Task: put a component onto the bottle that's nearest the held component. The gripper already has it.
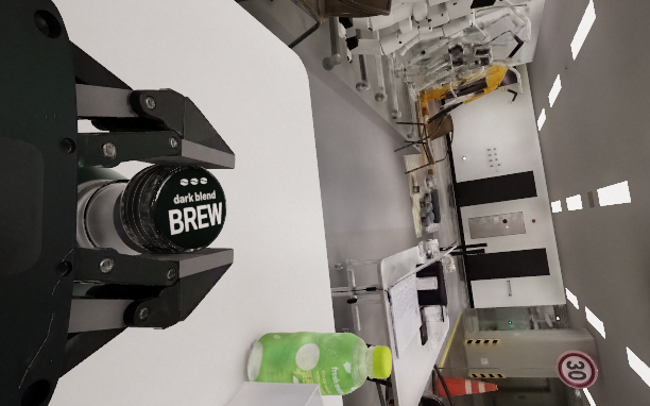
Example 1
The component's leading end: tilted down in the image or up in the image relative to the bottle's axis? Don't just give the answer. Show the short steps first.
Leading end at (163, 208)
10 mm back along its center line: (181, 208)
If it were straight, that would be at (181, 205)
The difference has a component of 3.1 px down in the image
At about 2.35 px/mm, that's 3.1 / 2.35 = 1.3 mm
Its rear end leans asin(1.3 / 10) = 7° that way, so its leading end points up in the image
Answer: up

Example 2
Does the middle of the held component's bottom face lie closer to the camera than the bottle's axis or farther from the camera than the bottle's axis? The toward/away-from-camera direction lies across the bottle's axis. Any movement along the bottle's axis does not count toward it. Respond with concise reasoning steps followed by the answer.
Leading end at (163, 208), bottle at (153, 217)
Gap along the axis ≈ 9.2 mm
Pushed straight on, it lands at (148, 211)
Its miss has a component of 3.5 px closer to the camera
Scale that way ≈ 2.13 px/mm
Offset = 3.5 / 2.13 = 1.6 mm
Answer: closer

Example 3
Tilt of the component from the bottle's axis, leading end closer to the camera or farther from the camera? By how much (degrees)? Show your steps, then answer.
If it were straight, the component would be seen about 40° from end-on
It's seen about 38° from end-on
Its rear end leans 40 - 38 = 2° closer to the camera, so its leading end points farther from the camera
Answer: farther, 2 degrees

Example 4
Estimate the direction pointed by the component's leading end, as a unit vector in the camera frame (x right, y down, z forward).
[-0.95, 0.01, 0.31]

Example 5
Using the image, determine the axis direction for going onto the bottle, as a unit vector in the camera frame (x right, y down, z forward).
[-0.95, 0.14, 0.29]

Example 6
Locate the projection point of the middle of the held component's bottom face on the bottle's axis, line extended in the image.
(168, 214)
